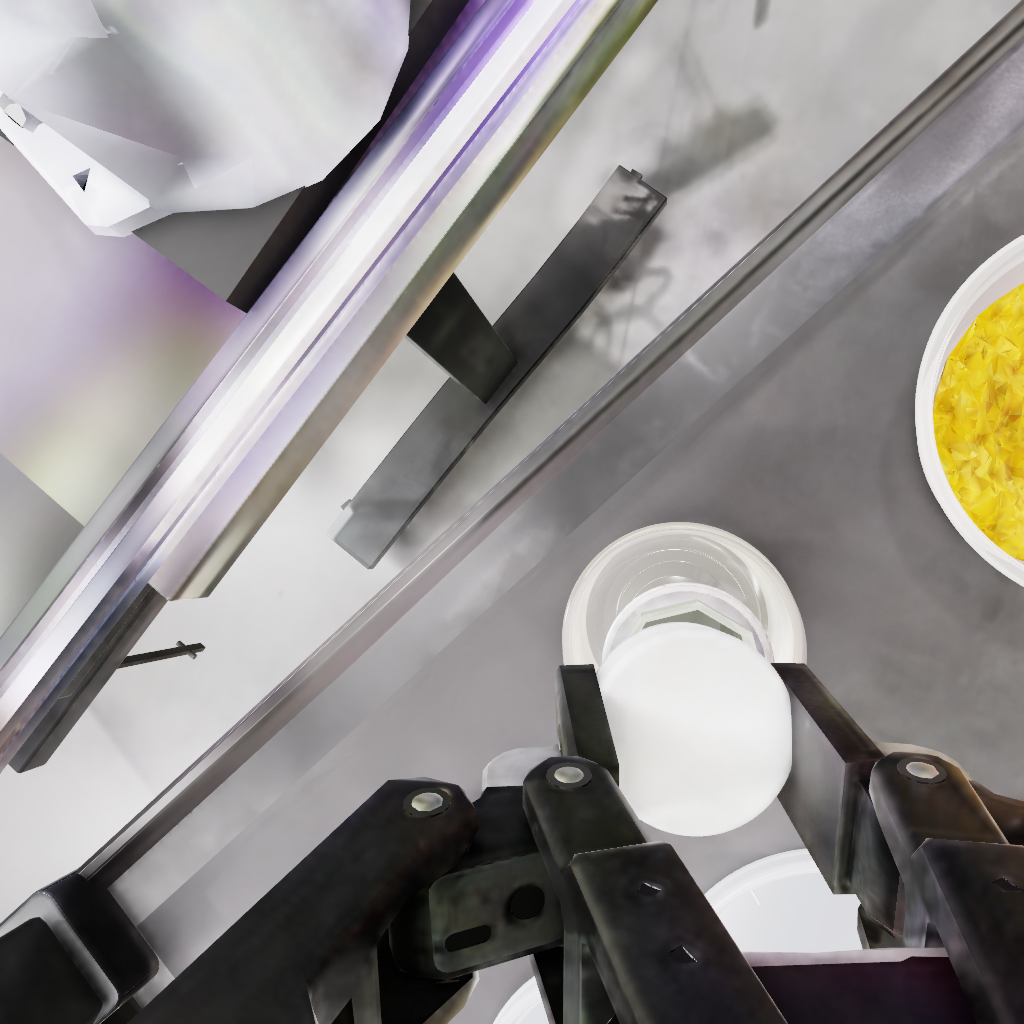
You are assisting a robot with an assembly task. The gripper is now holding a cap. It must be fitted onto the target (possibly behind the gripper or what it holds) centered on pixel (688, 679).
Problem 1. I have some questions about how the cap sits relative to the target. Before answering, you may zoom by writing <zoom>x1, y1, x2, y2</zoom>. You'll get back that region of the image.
<zoom>400, 550, 820, 970</zoom>
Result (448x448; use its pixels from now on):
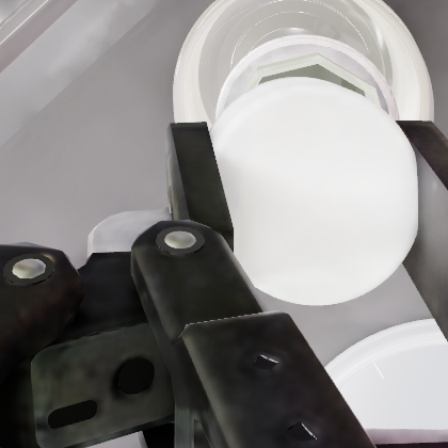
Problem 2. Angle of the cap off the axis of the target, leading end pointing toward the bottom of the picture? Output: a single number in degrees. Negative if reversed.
+2
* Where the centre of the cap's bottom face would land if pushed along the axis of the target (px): [298, 172]
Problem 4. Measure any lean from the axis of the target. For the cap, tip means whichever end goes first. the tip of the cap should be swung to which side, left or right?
right
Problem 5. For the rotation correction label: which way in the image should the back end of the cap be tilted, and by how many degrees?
Left, 8°
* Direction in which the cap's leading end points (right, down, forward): [0.01, 0.08, 1.00]
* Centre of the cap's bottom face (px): [299, 179]
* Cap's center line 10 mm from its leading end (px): [310, 189]
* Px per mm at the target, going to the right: 5.8
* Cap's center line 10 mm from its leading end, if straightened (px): [301, 191]
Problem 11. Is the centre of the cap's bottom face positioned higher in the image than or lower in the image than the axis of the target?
Lower
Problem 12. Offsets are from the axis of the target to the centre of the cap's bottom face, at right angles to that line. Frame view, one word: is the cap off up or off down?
down
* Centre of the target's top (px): [307, 138]
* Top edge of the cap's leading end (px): [297, 76]
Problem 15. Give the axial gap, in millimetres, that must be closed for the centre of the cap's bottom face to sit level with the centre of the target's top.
Hard to tell when looking along the axis: roughly 0 to 19 mm. A side view would help.
